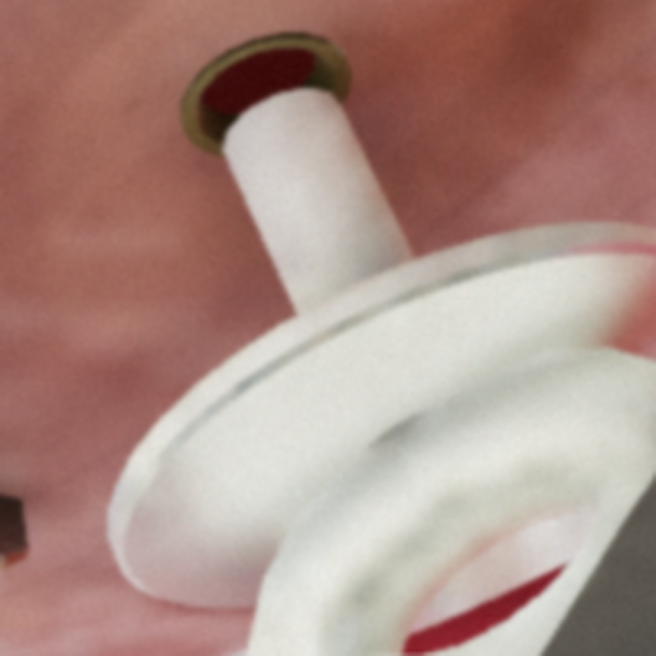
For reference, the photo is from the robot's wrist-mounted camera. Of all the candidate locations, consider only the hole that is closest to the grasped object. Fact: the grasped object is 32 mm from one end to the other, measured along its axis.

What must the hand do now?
Tilt the grasped object's rear end 2° left and 5° toward the camera, pivoting on its leading end. Then push it straight in.
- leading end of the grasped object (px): [282, 128]
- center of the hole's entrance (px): [267, 100]
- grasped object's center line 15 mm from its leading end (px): [414, 410]
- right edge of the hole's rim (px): [333, 73]
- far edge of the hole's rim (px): [283, 139]
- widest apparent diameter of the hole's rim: 141 px
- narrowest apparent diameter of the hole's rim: 85 px
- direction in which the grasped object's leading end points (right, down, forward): [-0.41, -0.82, 0.40]
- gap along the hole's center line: 1.6 mm
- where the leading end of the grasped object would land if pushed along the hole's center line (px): [270, 100]
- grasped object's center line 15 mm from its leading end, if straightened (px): [397, 403]
